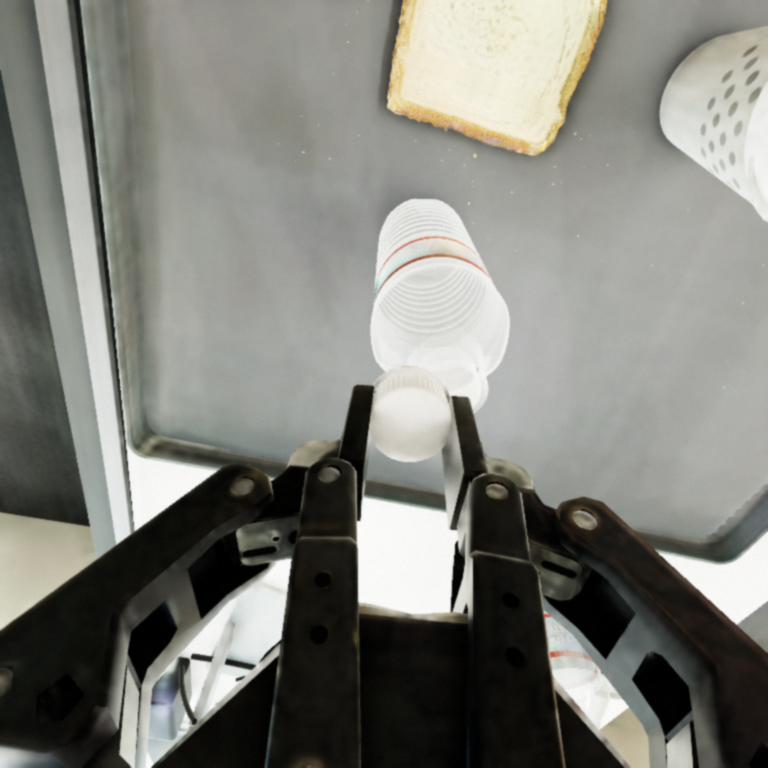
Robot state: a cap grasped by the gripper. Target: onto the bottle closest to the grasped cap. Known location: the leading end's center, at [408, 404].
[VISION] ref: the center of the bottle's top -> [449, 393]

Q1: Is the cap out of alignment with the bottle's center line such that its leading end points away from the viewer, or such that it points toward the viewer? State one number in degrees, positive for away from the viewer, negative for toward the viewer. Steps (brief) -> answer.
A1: If it were straight, the cap would be seen about 36° from end-on
It's seen about 25° from end-on
Its back end leans 36 - 25 = 11° toward the viewer, so its leading end points away from the viewer
So: 11
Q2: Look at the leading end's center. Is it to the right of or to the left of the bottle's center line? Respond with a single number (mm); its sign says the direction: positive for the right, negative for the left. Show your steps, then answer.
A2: Leading end at [408, 404], bottle at [449, 393]
Gap along the axis ≈ 8.4 mm
Pushed straight on, it lands at [408, 389]
Its miss has a component of 40.3 px to the left
Scale that way ≈ 2.9 px/mm
Offset = 40.3 / 2.9 = 13.9 mm
So: -13.9
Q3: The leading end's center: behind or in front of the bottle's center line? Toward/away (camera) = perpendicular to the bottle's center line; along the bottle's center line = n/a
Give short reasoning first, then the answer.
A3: Leading end at [408, 404], bottle at [449, 393]
Gap along the axis ≈ 8.4 mm
Pushed straight on, it lands at [408, 389]
Its miss has a component of 7.2 px toward the viewer
Scale that way ≈ 2.37 px/mm
Offset = 7.2 / 2.37 = 3.0 mm
So: In front
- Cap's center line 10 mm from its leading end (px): [409, 417]
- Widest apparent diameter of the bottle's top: 64 px
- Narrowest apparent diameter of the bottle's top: 52 px
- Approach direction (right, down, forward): [0.03, -0.55, 0.83]
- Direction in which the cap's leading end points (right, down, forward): [0.02, -0.38, 0.93]
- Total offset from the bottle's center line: 14.2 mm
